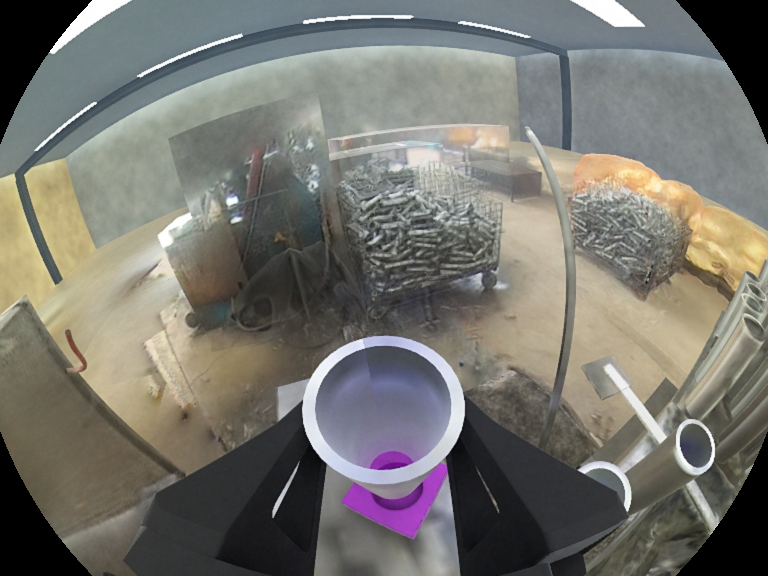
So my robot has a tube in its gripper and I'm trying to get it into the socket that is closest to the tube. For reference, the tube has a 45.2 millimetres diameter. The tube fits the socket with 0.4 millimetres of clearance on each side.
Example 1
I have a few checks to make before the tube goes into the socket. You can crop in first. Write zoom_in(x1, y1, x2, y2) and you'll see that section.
zoom_in(260, 280, 520, 540)
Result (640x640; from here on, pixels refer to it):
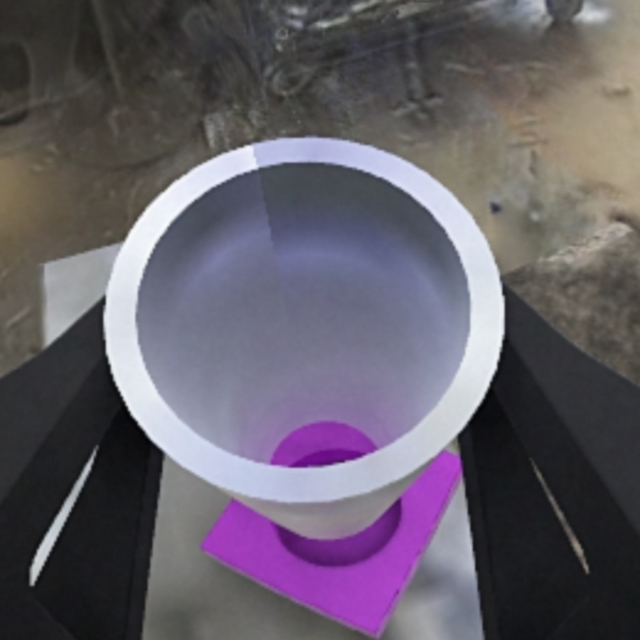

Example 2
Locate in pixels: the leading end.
(326, 474)

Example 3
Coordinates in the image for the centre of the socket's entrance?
(335, 506)

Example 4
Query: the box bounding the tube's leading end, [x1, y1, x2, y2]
[256, 411, 396, 539]

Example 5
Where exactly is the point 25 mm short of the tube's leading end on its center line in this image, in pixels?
(325, 465)

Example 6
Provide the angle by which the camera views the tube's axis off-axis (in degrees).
7

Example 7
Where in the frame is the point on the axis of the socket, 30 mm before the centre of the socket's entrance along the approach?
(326, 482)

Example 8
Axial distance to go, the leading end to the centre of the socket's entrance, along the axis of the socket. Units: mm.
Hard to tell at this size: about 18 to 45 mm. A closer look would help.

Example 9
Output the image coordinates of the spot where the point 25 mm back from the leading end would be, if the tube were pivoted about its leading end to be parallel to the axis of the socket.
(317, 449)

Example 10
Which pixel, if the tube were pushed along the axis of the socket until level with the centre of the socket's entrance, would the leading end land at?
(332, 492)

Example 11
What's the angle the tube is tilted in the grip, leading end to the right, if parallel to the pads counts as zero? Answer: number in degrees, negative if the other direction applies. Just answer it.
2

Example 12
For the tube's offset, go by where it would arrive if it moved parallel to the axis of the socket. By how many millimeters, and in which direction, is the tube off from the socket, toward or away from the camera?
5.5 mm away from the camera

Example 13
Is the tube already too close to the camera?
No

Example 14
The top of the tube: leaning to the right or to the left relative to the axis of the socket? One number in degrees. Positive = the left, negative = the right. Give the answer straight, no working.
-1

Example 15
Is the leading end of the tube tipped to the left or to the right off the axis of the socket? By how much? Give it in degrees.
1 degree left

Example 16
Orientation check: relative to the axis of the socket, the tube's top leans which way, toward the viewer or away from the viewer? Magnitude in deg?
13 degrees toward

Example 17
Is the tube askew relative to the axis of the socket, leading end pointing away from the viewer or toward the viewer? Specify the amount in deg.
13 degrees away
